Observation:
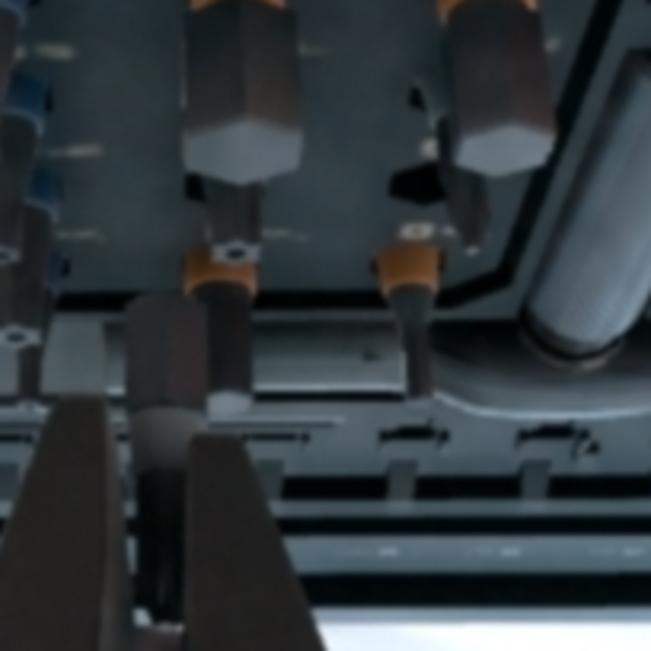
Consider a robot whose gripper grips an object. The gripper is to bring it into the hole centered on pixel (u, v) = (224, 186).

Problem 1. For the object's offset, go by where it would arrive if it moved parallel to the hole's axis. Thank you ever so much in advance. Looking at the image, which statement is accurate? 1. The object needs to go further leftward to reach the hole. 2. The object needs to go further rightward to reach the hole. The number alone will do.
2
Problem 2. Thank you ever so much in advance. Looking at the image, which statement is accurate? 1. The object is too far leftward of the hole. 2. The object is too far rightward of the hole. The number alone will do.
1
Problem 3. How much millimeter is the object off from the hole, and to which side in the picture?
5 mm to the left
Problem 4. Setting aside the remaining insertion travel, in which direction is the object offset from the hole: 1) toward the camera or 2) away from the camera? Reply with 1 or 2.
1
